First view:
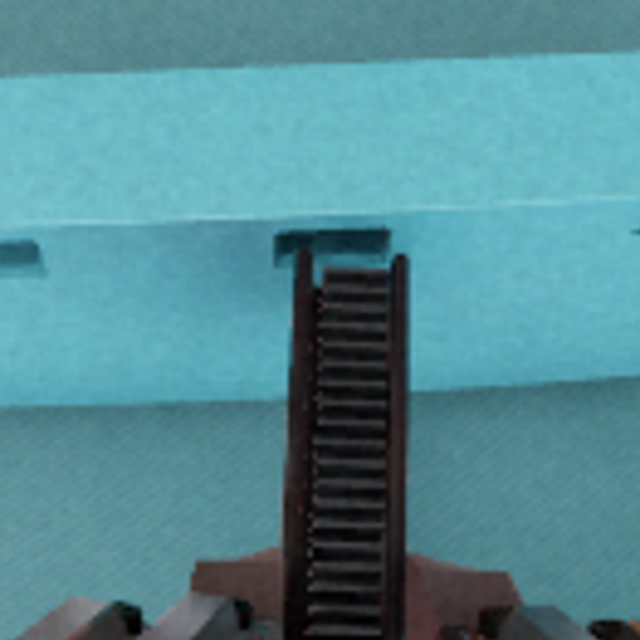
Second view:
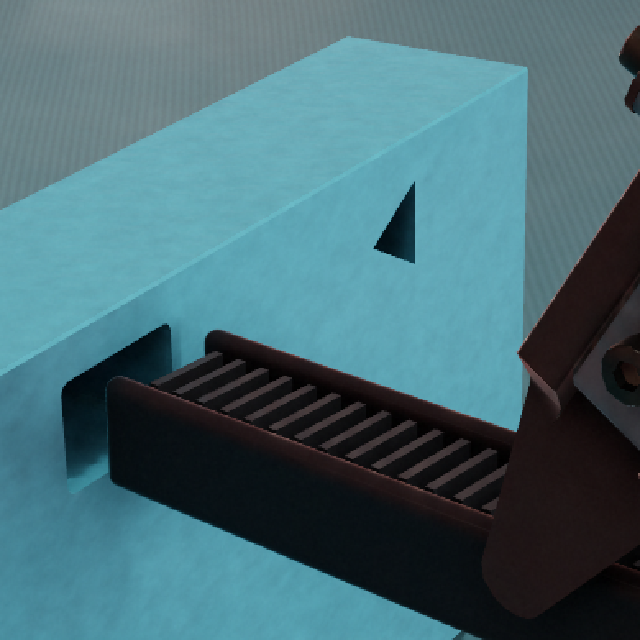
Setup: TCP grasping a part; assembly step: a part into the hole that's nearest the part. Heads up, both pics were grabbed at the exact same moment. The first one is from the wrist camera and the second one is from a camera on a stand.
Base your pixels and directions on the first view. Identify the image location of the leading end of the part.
(350, 265)

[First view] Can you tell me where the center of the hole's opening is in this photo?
(332, 248)

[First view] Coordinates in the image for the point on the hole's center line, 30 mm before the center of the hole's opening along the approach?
(344, 400)

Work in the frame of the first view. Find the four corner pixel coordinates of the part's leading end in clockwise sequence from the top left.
(296, 245), (410, 251), (401, 285), (293, 279)

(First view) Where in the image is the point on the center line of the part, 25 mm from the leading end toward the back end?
(346, 393)

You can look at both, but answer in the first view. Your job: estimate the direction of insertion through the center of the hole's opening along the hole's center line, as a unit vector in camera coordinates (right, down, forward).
[-0.03, -0.82, 0.57]

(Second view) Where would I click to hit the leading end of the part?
(161, 403)

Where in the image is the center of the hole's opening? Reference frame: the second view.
(120, 407)

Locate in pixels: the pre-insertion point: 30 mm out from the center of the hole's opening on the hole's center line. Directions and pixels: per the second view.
(330, 471)

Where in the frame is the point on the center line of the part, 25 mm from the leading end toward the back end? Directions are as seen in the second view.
(324, 465)

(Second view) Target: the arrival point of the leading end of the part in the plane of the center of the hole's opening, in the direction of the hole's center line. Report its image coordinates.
(135, 395)

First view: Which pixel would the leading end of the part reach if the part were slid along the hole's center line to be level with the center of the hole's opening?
(348, 246)

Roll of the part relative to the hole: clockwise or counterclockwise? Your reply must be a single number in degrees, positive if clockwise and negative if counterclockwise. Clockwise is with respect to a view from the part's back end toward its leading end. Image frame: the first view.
+1

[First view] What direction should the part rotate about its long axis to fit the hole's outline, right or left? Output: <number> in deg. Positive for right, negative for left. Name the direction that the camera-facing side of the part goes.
-1

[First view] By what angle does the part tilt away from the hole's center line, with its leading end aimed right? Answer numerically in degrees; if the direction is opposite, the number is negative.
+6

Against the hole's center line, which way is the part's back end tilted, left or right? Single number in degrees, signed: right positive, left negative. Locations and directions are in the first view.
-6

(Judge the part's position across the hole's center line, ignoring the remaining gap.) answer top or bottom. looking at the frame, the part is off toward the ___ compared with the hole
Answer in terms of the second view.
top

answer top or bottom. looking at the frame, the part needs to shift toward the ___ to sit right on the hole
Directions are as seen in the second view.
bottom

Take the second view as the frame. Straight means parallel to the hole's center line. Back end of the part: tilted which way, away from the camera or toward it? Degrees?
Toward the camera, 5°

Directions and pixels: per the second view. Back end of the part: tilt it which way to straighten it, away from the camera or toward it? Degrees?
Away from the camera, 5°
